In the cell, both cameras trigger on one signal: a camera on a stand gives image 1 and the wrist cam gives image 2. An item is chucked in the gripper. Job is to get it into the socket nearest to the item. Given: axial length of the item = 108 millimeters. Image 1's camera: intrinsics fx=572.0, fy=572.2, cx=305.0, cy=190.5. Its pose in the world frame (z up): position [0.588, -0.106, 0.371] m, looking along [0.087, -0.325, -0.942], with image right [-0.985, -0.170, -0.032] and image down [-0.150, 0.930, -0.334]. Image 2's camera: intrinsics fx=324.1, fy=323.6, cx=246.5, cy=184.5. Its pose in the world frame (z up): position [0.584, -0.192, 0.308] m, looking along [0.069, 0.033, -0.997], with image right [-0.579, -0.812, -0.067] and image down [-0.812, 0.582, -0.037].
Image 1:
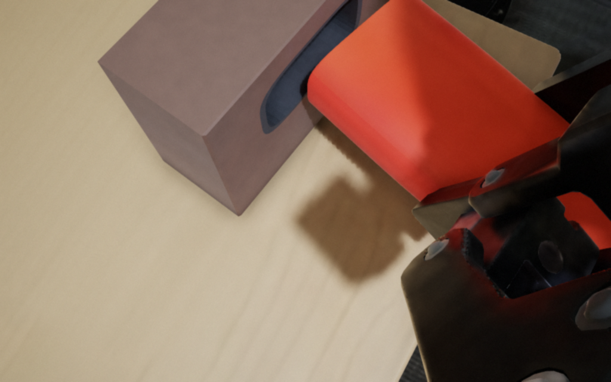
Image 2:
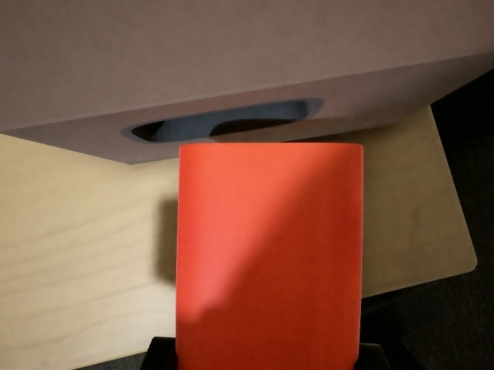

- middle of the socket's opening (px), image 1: (313, 62)
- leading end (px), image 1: (357, 45)
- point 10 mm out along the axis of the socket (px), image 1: (341, 80)
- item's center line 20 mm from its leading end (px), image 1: (410, 90)
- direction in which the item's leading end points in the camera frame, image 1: [-0.69, -0.67, 0.26]
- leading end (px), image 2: (269, 147)
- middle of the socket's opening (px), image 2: (223, 124)
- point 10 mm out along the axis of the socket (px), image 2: (229, 164)
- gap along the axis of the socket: 8.0 mm
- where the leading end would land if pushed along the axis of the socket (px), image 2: (264, 114)
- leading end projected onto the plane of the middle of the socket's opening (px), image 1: (334, 31)
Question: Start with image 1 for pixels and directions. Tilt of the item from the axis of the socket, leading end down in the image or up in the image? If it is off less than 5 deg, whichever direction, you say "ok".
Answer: up
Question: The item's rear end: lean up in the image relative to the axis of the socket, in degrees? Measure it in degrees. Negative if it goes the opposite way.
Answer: -8
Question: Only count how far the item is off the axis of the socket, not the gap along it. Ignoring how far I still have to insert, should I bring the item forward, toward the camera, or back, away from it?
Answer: I should bring it forward.
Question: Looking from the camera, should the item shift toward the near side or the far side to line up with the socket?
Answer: Near side
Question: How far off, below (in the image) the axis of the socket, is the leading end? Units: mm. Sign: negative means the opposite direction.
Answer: -10.5
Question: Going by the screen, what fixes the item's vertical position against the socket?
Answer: Bring it lower
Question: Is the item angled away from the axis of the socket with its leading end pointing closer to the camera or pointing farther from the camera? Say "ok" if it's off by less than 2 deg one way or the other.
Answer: farther
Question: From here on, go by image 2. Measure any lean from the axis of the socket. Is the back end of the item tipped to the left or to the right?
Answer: left
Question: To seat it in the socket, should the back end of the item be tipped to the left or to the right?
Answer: right
